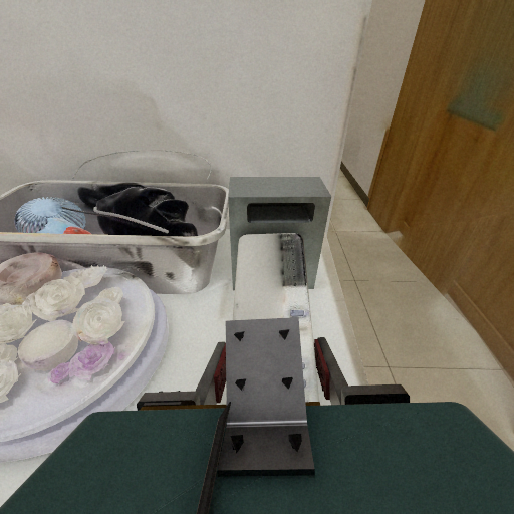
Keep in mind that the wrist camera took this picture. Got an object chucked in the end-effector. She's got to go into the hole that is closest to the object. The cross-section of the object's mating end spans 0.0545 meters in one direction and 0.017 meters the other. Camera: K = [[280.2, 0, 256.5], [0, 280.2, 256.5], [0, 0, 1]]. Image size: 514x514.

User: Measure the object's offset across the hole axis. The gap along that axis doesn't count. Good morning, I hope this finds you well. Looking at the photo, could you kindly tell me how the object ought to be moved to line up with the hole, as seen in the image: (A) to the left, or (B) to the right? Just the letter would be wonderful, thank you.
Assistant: B
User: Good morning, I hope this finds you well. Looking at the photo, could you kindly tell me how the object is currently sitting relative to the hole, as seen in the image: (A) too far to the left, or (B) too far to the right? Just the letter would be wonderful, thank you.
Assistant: A
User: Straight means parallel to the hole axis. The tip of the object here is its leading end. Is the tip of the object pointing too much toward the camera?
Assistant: Yes
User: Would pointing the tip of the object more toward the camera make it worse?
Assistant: Yes
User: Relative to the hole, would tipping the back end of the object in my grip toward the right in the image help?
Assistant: Yes
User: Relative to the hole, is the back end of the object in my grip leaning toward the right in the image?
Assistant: No
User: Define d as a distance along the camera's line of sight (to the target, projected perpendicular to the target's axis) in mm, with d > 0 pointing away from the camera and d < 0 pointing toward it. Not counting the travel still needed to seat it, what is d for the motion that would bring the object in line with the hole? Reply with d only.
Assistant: -19
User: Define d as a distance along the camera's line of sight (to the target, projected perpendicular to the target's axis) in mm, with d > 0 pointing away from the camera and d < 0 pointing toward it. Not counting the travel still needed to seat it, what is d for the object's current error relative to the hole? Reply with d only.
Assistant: 19
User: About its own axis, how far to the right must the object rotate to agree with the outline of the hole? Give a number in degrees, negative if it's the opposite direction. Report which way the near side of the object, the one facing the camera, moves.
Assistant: 6
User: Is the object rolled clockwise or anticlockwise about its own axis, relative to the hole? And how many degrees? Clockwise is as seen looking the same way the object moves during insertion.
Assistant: 6 degrees anticlockwise
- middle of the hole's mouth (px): [280, 213]
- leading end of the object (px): [270, 237]
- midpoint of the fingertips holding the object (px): [271, 352]
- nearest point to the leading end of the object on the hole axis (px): [281, 216]
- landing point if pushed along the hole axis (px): [270, 234]
